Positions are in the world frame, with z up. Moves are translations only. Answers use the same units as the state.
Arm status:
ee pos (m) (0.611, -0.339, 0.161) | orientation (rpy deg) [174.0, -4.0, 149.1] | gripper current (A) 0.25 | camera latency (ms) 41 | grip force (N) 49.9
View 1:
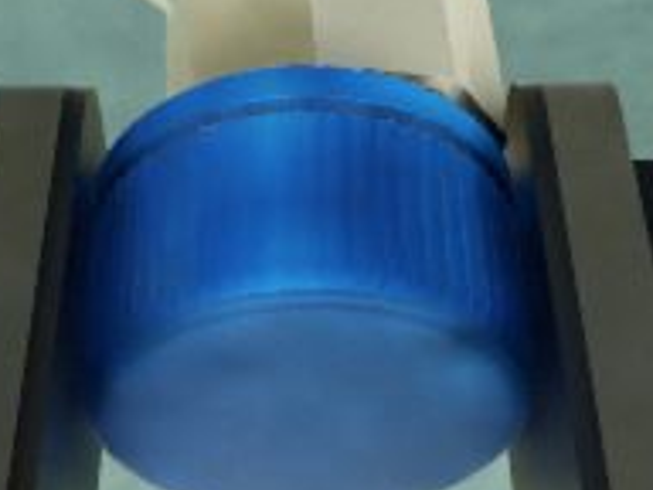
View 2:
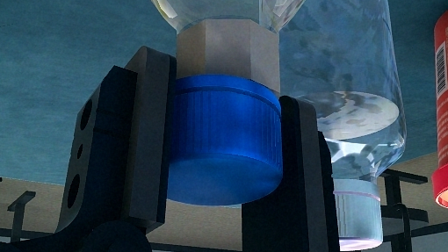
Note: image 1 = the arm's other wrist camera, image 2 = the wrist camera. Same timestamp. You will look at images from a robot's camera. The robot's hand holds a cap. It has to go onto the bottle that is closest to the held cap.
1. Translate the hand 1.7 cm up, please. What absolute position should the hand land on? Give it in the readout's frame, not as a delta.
(0.611, -0.339, 0.178)
